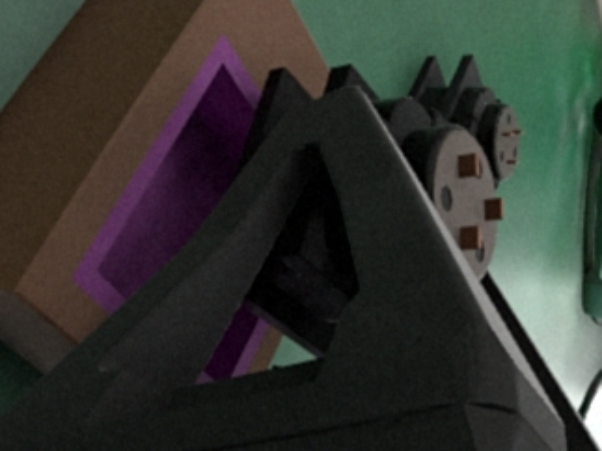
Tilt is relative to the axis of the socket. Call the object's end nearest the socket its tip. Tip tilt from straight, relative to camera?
3.4° away from the camera.

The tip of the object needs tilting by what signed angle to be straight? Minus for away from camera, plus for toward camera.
+3.4°

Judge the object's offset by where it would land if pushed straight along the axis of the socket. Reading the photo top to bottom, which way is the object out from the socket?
Toward the top

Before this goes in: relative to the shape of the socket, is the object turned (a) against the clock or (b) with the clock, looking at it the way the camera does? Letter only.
a

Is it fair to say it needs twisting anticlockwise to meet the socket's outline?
No

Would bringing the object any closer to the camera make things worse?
No

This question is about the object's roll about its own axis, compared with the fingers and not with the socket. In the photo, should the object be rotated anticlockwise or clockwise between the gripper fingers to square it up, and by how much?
It should be rotated 6.1° clockwise between the fingers.

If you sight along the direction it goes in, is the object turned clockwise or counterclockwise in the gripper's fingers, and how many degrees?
Counterclockwise, 6.1 degrees

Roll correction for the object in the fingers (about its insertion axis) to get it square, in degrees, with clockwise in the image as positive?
6.1°

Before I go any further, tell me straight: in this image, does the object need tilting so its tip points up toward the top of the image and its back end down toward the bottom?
Yes

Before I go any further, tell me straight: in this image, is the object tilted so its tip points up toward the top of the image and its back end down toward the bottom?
No

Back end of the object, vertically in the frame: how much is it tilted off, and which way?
9.1°, up
